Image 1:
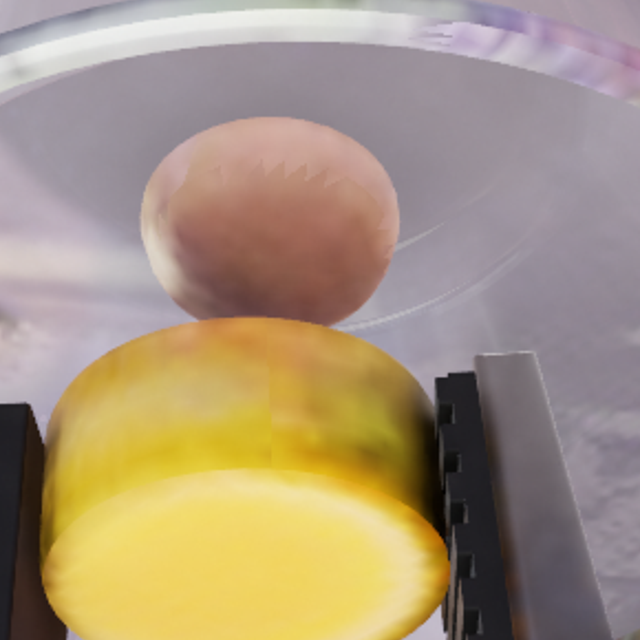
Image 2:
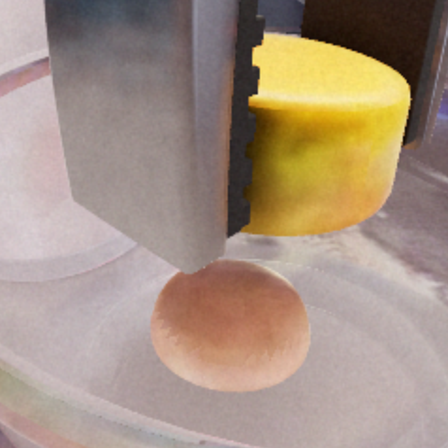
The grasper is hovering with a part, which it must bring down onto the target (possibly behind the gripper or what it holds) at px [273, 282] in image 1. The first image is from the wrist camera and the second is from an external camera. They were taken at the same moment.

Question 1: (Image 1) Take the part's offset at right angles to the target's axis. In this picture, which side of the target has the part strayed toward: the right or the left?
It has strayed toward the left.
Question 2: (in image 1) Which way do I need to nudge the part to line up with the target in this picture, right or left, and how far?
Right, 2.9 mm
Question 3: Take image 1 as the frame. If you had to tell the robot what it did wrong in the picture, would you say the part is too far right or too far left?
I'd say it's too far left.
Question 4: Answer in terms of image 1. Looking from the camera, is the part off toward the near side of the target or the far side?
Near side
